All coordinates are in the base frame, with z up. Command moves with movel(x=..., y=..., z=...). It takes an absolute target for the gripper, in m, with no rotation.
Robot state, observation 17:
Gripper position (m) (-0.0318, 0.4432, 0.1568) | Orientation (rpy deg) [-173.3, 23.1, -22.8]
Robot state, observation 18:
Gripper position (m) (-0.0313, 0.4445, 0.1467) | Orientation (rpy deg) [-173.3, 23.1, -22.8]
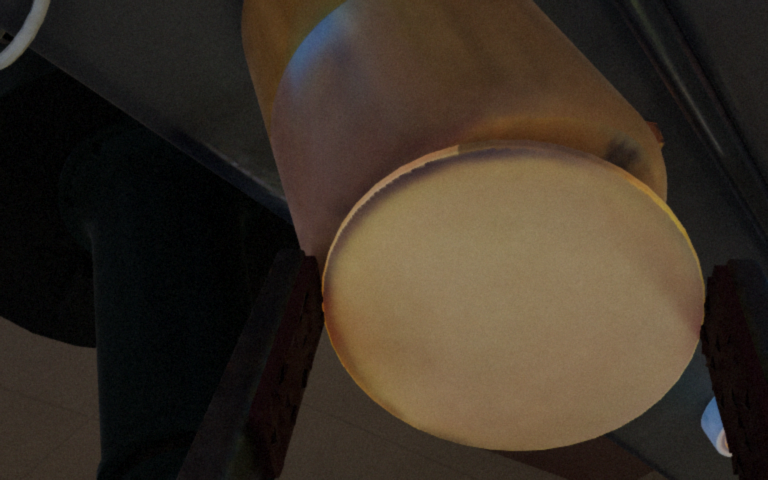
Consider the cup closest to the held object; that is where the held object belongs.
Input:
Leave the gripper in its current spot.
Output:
movel(x=-0.0313, y=0.4445, z=0.1467)
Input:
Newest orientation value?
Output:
[-173.3, 23.1, -22.8]
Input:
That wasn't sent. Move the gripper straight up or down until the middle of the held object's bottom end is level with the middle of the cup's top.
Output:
movel(x=-0.0313, y=0.4445, z=0.1289)
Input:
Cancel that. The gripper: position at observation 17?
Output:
(-0.0318, 0.4432, 0.1568)
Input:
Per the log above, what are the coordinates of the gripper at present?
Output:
(-0.0313, 0.4445, 0.1467)
